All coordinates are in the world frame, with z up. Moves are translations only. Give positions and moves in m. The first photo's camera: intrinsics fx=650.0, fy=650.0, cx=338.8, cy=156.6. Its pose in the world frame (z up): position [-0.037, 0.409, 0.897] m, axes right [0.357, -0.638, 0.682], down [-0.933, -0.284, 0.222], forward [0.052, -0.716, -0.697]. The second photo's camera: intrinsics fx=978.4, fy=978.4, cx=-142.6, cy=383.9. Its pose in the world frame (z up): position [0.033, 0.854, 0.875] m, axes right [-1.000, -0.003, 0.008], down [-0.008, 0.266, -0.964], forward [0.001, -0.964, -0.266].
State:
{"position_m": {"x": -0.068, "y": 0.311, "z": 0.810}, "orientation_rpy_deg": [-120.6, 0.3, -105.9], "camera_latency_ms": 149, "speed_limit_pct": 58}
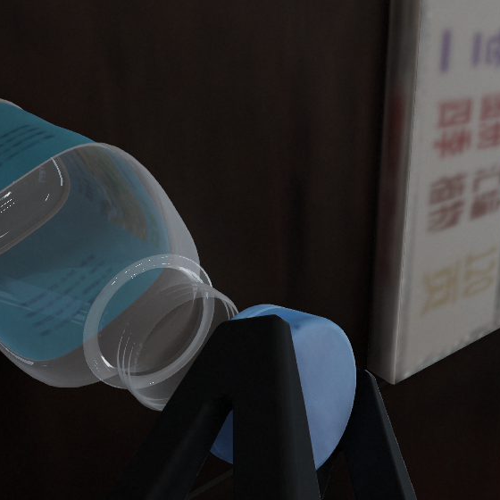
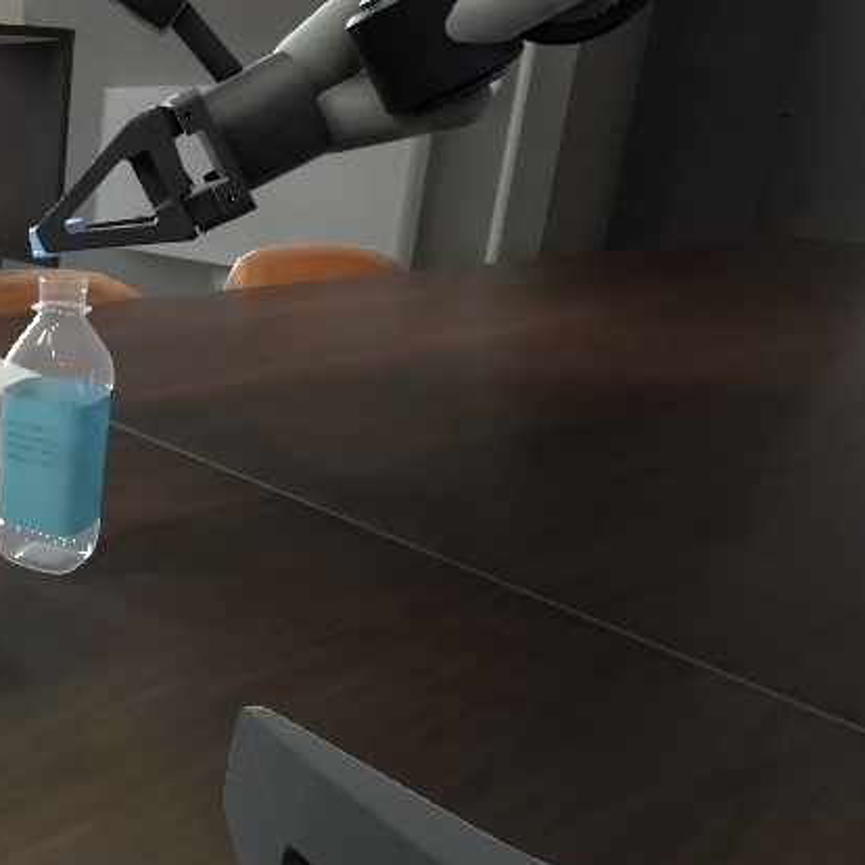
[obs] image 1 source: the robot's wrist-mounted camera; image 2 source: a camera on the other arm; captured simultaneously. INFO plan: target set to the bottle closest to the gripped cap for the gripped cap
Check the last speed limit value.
58%
